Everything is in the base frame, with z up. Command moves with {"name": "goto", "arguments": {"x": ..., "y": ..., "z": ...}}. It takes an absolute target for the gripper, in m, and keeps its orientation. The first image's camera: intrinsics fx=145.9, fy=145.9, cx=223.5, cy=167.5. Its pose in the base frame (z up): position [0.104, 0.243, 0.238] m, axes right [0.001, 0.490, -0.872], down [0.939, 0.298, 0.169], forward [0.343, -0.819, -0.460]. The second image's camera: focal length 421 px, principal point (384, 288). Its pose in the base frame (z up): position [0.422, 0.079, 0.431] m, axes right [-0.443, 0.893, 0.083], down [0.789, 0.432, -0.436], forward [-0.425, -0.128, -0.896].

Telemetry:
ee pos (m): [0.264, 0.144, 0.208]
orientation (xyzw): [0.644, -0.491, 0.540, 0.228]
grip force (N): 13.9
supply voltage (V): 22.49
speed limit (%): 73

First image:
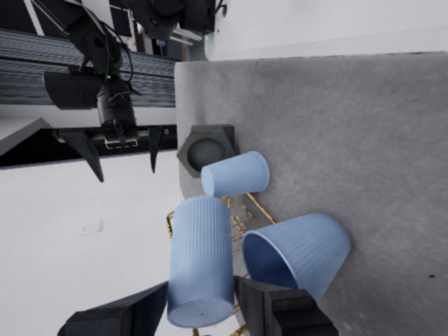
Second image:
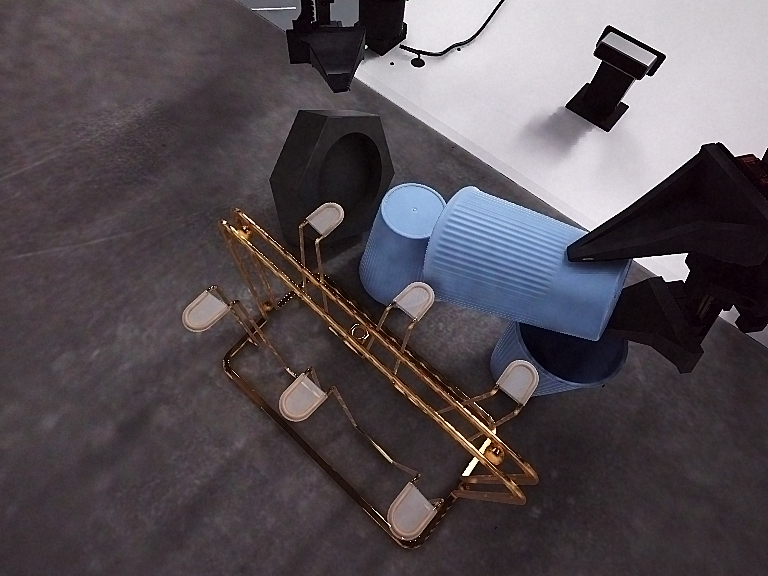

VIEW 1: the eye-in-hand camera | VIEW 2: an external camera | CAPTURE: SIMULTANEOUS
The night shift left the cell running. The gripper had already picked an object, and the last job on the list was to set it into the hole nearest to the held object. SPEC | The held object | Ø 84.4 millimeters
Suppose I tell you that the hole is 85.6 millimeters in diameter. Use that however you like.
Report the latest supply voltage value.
22.49 V

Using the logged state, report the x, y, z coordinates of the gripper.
[0.264, 0.144, 0.208]

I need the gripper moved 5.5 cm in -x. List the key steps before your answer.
Now at [0.264, 0.144, 0.208]
Move by [-0.055, 0.000, 0.000]
x: 0.264 - 0.055 = 0.209
y: 0.144 + 0.000 = 0.144
z: 0.208 + 0.000 = 0.208
=> {"name": "goto", "arguments": {"x": 0.209, "y": 0.144, "z": 0.208}}
